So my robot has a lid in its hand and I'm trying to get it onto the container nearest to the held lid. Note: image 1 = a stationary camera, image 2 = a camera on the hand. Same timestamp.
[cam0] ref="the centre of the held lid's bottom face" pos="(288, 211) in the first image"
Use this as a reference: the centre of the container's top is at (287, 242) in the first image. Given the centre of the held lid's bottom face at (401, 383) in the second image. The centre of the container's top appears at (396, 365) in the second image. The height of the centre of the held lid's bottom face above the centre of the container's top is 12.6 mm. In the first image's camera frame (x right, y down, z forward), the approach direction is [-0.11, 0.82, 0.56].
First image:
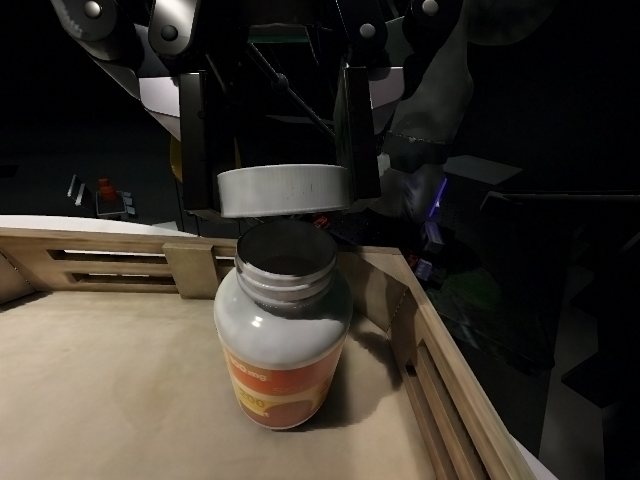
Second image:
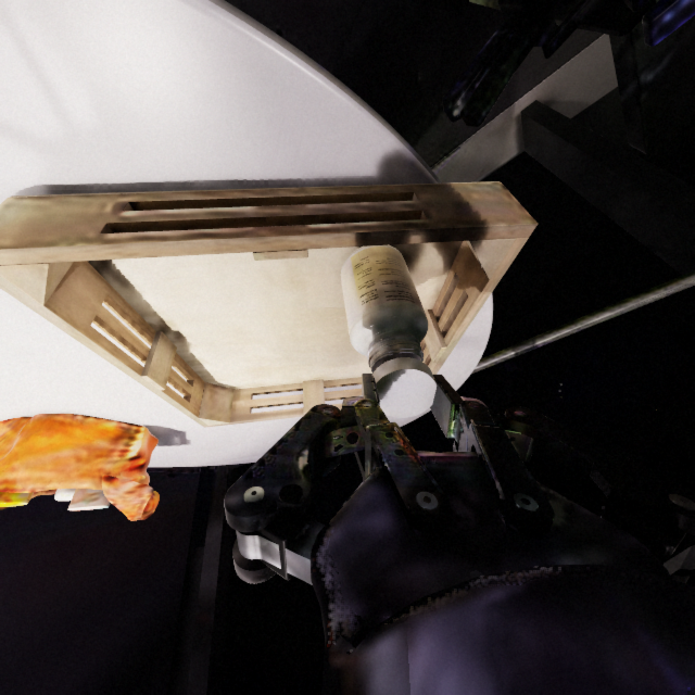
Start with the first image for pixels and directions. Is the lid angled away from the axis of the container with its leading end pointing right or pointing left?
right
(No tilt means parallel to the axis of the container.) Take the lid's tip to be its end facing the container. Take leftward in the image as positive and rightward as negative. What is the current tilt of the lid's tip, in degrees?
-7°
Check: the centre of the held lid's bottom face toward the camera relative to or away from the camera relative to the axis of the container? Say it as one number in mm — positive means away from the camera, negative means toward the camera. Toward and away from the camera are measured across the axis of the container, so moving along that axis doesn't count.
-0.3
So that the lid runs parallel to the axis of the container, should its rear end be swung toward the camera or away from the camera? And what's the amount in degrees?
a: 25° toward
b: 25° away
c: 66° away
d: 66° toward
a
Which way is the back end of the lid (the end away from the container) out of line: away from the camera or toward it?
Away from the camera
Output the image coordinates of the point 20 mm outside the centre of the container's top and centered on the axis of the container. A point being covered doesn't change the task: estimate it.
(289, 189)
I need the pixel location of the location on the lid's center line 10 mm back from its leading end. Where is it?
(285, 179)
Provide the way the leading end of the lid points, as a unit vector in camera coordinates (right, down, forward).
[0.07, 0.98, 0.17]
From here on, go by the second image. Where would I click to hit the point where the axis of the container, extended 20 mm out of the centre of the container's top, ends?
(404, 393)
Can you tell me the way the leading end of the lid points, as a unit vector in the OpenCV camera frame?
[0.01, -0.53, 0.85]
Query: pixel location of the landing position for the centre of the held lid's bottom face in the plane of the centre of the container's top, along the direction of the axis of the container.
(396, 366)
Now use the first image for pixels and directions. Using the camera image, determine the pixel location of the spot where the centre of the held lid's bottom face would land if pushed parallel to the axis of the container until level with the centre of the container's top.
(287, 243)
